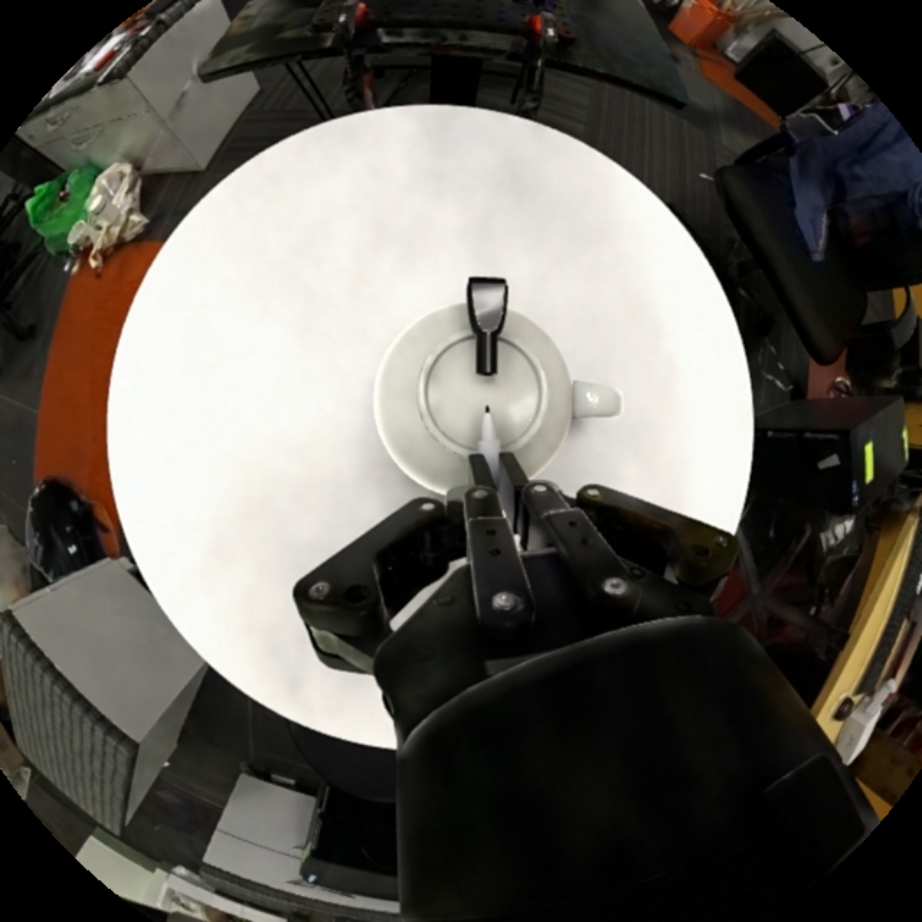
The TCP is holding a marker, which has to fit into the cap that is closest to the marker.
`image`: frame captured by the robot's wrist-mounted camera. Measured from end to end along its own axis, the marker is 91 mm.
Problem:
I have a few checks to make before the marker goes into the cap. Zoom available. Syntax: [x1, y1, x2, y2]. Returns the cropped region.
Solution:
[420, 330, 570, 480]
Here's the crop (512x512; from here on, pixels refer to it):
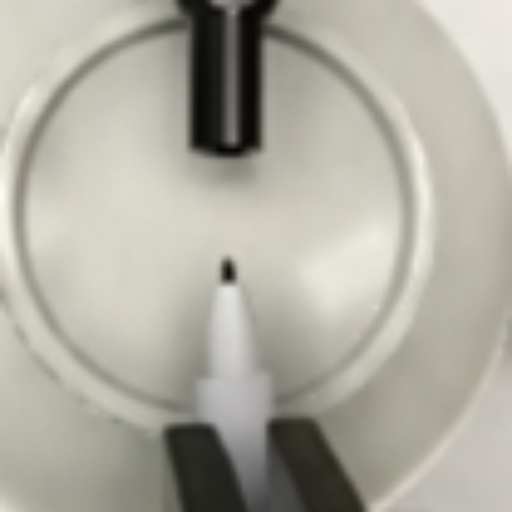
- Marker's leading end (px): (226, 253)
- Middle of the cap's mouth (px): (225, 152)
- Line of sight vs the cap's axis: 82 degrees
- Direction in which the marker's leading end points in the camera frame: [-0.06, -0.99, -0.14]
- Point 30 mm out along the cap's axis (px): (223, 376)
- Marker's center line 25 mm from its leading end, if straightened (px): (224, 444)
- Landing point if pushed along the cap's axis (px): (227, 149)
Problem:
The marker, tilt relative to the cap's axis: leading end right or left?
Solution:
Left
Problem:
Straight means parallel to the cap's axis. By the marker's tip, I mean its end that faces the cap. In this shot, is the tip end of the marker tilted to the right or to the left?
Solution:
It's tilted to the left.
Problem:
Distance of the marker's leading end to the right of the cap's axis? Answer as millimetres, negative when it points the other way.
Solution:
0
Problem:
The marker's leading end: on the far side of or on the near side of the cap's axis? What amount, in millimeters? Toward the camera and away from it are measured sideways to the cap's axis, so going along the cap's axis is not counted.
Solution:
Can't tell exactly from this view: probably between 12 mm to the near side and 7 mm to the far side. A closer look or another angle would help.
